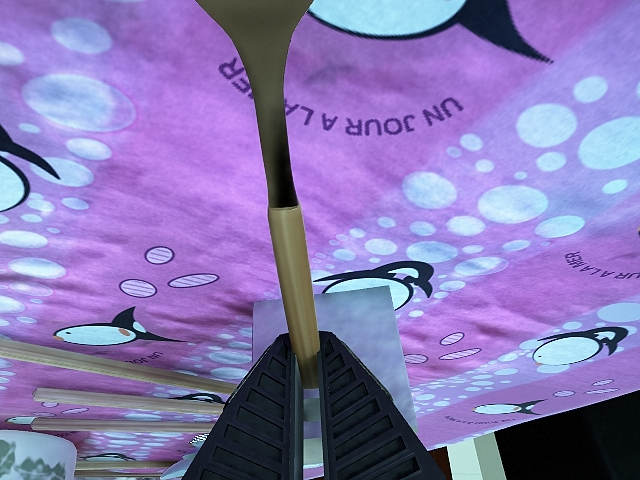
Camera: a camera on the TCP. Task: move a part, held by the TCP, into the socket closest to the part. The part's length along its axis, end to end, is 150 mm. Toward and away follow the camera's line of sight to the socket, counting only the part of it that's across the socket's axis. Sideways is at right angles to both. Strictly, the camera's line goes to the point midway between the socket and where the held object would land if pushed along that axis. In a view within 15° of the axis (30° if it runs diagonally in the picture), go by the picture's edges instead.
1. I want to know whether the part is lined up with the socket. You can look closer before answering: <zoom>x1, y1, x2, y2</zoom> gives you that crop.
<zoom>290, 330, 410, 450</zoom>
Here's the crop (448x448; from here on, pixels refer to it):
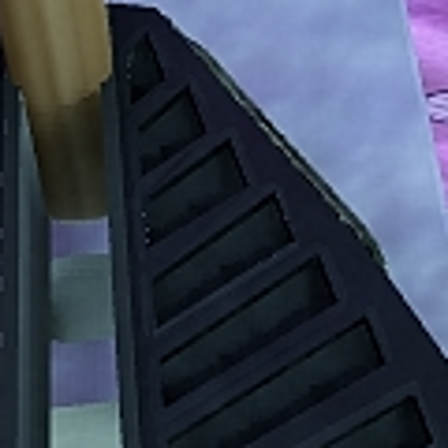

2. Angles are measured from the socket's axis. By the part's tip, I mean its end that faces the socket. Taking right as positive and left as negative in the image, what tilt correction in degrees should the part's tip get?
6.1°

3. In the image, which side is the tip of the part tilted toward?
Left

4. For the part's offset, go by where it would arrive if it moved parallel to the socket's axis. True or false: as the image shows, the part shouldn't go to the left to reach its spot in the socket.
False

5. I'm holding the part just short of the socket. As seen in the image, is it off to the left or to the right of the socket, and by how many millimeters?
To the right, 3.6 mm
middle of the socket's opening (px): (83, 297)
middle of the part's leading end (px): (82, 201)
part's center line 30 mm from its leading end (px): (55, 26)
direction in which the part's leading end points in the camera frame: [0.05, 0.65, 0.76]
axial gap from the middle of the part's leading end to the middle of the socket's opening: 2.56 cm
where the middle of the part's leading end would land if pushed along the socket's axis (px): (122, 290)
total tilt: 6.2°
